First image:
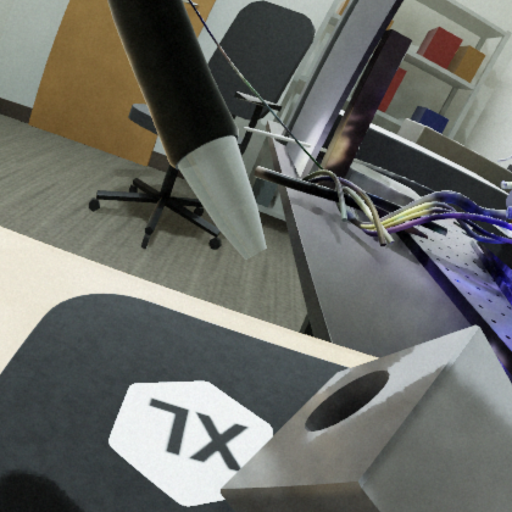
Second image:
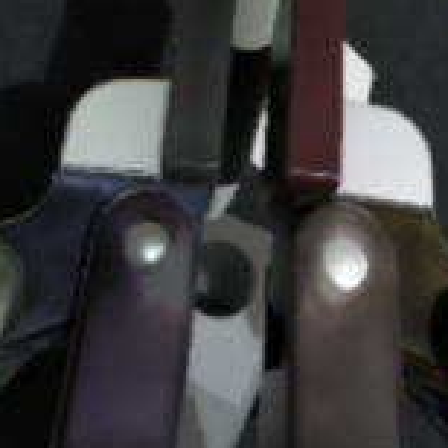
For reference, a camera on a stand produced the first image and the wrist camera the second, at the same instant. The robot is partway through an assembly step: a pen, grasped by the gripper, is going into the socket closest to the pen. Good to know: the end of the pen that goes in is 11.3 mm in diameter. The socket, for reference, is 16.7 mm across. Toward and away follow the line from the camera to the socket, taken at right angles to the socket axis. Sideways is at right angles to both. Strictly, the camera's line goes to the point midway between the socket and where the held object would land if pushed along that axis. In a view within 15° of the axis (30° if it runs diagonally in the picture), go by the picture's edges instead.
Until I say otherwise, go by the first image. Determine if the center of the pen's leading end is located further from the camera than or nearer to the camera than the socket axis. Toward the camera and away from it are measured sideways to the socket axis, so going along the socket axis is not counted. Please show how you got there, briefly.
The first image: leading end at x=256, y=254, socket at x=346, y=399
The second image: leading end at x=212, y=209, socket at x=218, y=277
Let g be the gap along the axis, d the offset away from the first image's camera, and s the offset to the right in the first image
s ≈ 0.5 mm
In the first image it looks 24.9 mm out along the axis: 0.96 g + 0.28 d = 24.9
In the second image it looks -4.0 mm across the axis (right is positive): 0.81 d + 0.59 s = -4.0
Solving: g = 27.5 mm, d = -5.3 mm
Answer: Nearer
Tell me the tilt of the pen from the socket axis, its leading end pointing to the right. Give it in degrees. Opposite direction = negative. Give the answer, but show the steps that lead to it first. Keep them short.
Leading end at x=256, y=254
30 mm back along its center line: x=175, y=80
If it were straight, that would be at x=163, y=90
The difference has a component of 15.0 px to the right
At about 6.6 px/mm, that's 15.0 / 6.6 = 2.3 mm
Its tail end leans asin(2.3 / 30) = 4° that way, so its leading end points to the left
Answer: -4
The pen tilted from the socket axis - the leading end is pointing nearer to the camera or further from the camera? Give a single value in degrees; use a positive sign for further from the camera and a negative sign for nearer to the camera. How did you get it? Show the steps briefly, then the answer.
Leading end at x=256, y=254
30 mm back along its center line: x=175, y=80
If it were straight, that would be at x=163, y=90
The difference has a component of 4.3 px nearer to the camera
At about 2.69 px/mm, that's 4.3 / 2.69 = 1.6 mm
Its tail end leans asin(1.6 / 30) = 3° that way, so its leading end points further from the camera
Answer: 3
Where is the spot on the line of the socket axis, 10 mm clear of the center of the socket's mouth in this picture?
x=313, y=349
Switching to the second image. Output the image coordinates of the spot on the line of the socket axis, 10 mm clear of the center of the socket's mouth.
x=224, y=250
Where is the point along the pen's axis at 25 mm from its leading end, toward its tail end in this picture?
x=225, y=135
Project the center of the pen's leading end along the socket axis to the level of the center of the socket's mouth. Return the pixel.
x=197, y=288
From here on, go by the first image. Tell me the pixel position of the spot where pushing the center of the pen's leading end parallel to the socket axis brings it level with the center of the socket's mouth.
x=354, y=405
